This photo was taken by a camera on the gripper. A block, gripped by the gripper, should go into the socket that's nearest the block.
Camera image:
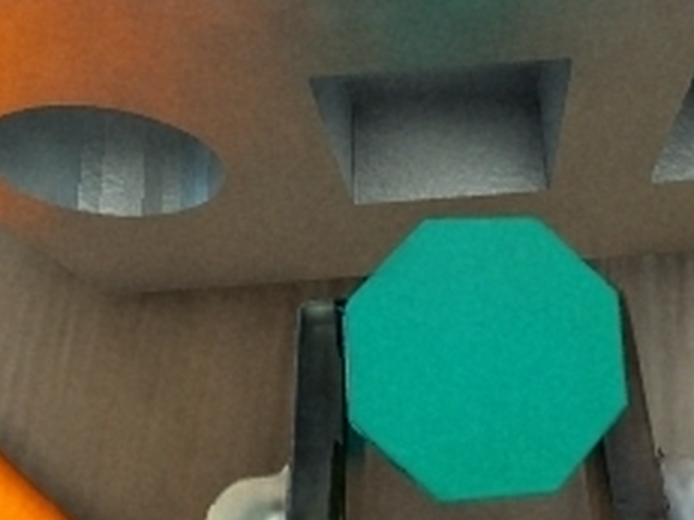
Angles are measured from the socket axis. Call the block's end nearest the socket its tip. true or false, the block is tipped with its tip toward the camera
true
